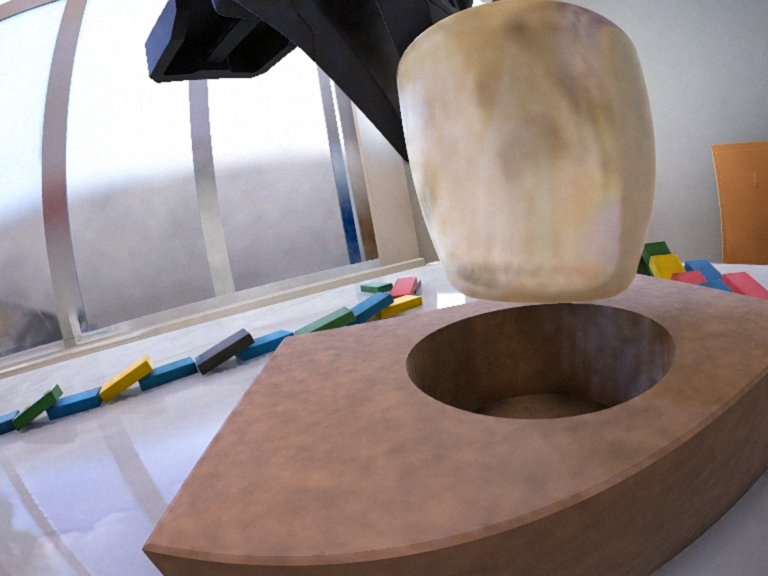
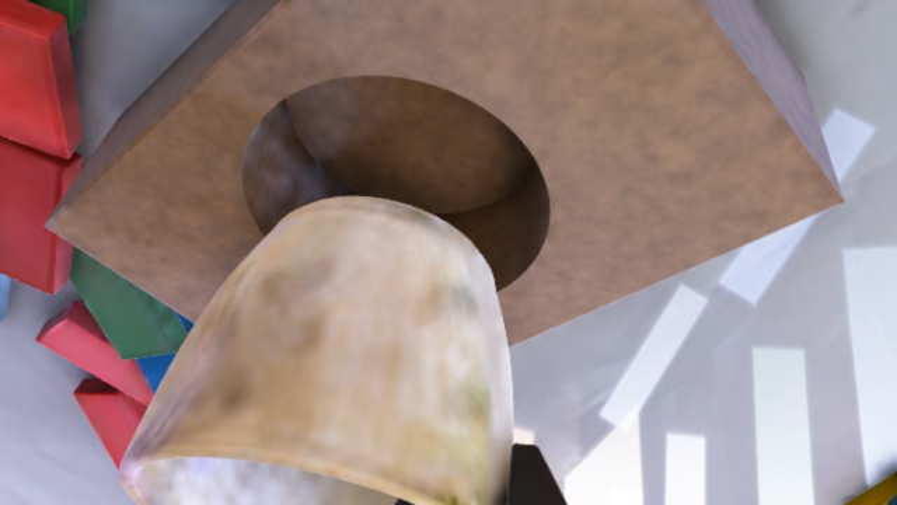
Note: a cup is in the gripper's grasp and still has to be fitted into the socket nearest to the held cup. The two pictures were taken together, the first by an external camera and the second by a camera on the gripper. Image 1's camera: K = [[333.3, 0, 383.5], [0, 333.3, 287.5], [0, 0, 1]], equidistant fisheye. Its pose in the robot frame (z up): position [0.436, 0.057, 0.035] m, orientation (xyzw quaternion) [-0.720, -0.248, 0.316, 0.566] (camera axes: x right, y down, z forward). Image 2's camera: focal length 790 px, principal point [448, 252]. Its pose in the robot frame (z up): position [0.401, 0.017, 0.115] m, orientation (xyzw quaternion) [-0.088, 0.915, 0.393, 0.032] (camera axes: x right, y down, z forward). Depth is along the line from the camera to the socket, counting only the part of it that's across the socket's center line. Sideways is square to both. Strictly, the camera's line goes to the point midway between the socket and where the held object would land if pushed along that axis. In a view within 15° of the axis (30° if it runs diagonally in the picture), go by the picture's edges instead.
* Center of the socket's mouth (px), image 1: [540, 341]
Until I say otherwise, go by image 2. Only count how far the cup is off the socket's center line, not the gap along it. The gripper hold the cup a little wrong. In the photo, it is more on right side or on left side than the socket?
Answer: Right side
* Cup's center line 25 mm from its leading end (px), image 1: [535, 178]
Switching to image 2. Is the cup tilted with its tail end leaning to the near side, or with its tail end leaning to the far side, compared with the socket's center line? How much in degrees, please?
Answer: 9.0° to the far side
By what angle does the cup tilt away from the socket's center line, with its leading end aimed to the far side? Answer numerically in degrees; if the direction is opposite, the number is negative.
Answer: -9.0
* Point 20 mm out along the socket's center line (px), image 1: [532, 246]
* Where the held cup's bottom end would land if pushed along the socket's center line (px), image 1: [543, 335]
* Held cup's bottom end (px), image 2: [386, 256]
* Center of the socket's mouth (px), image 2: [394, 208]
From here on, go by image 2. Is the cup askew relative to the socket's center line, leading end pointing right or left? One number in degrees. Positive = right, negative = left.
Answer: 0.8
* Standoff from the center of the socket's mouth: 9.4 mm
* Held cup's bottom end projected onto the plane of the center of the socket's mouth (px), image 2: [395, 221]
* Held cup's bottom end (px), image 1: [540, 294]
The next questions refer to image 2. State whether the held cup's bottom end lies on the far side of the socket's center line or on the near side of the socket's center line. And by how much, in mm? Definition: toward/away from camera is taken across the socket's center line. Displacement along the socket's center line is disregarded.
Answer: 3.1 mm to the far side
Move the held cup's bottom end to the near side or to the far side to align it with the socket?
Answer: Near side
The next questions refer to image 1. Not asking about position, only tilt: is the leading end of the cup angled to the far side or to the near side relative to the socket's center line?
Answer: Near side
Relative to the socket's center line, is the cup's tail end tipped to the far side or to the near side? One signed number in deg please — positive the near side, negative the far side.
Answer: -7.7
